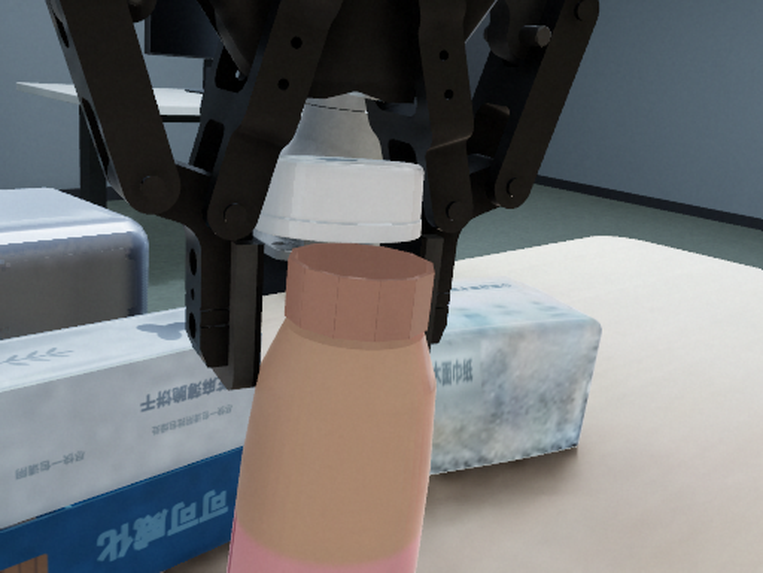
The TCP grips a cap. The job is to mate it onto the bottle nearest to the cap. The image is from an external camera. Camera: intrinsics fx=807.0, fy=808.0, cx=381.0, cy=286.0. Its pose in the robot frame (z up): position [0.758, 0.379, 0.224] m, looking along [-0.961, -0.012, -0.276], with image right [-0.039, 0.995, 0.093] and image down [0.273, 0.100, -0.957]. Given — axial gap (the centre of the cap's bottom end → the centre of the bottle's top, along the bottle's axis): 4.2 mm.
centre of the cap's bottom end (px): (338, 231)
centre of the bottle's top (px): (362, 259)
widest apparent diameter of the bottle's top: 146 px
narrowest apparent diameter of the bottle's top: 36 px
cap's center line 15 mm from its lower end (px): (341, 169)
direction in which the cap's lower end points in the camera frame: [-0.06, 0.98, 0.19]
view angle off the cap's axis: 83°
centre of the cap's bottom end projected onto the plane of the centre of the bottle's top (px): (336, 247)
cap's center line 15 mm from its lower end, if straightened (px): (342, 170)
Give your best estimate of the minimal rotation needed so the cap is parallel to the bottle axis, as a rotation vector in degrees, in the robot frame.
[-2, 5, 0]
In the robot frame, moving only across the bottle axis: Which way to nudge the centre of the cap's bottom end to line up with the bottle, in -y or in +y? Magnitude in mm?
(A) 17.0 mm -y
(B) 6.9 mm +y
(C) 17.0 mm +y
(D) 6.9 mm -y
B
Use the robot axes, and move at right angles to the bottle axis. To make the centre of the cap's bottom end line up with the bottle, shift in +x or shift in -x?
+x
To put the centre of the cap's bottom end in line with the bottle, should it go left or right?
right
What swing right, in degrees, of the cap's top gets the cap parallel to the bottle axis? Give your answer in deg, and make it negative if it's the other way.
+2
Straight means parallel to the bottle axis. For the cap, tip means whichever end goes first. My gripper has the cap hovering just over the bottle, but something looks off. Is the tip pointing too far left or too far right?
Too far right.
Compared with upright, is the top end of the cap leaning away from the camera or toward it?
away
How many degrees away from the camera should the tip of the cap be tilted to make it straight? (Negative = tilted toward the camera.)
5°
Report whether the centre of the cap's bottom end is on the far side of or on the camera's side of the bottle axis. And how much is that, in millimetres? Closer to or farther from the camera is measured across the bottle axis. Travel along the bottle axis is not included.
far side, 9.5 mm
